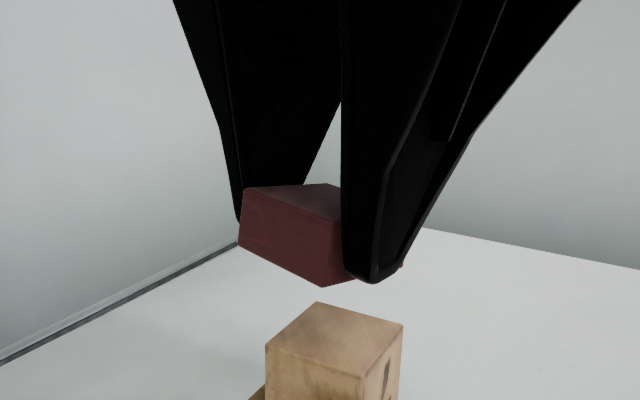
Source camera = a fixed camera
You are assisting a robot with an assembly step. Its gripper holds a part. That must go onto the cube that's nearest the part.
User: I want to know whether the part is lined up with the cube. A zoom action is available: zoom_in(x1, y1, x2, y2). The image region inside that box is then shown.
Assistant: zoom_in(110, 30, 480, 400)
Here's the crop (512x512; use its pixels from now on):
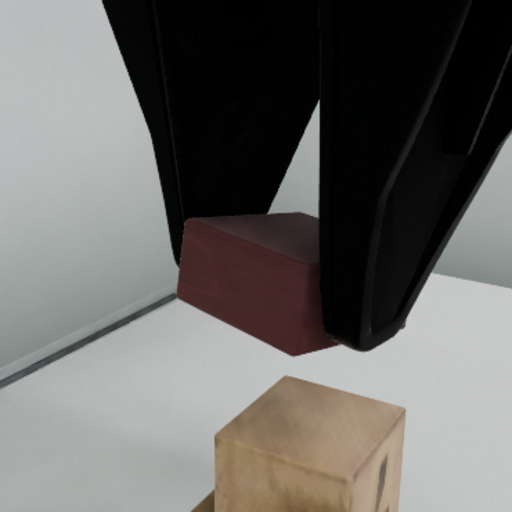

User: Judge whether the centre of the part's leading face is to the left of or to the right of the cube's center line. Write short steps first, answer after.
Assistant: Lower end at (290, 314), cube at (313, 418)
Gap along the axis ≈ 27.7 mm
Pushed straight on, it lands at (288, 453)
Its miss has a component of 24.5 px to the left
Scale that way ≈ 5.18 px/mm
Offset = 24.5 / 5.18 = 4.7 mm
=> Left

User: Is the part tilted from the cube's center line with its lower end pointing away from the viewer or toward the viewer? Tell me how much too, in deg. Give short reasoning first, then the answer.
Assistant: Lower end at (290, 314)
10 mm back along its center line: (299, 260)
If it were straight, that would be at (291, 260)
The difference has a component of 1.3 px away from the viewer
At about 1.87 px/mm, that's 1.3 / 1.87 = 0.7 mm
Its tail end leans asin(0.7 / 10) = 4° that way, so its lower end points toward the viewer
=> Toward, 4°

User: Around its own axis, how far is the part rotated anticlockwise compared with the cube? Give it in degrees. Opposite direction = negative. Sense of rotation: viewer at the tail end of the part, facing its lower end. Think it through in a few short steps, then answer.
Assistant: Across its lower end, its midline runs from (235, 289) to (354, 343)
Matched to the cube, that would run from (221, 292) to (367, 338)
So it's rolled about 16° clockwise
=> -16

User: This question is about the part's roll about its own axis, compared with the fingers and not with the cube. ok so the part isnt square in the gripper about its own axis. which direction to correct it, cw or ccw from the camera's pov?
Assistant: ccw

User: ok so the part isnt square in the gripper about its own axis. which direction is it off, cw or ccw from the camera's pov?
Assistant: cw

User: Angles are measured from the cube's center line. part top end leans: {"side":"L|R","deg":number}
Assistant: {"side":"R","deg":7}

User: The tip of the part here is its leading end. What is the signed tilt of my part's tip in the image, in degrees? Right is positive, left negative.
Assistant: -7°

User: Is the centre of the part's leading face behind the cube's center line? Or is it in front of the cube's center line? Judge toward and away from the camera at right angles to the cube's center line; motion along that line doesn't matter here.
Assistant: In front
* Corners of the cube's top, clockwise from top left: (211, 433), (284, 372), (408, 405), (351, 477)
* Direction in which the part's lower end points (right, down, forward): [-0.15, 0.96, 0.22]
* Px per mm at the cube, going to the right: 5.0
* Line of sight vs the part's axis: 71°
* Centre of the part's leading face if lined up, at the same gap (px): (317, 289)
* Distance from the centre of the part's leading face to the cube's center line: 13.4 mm
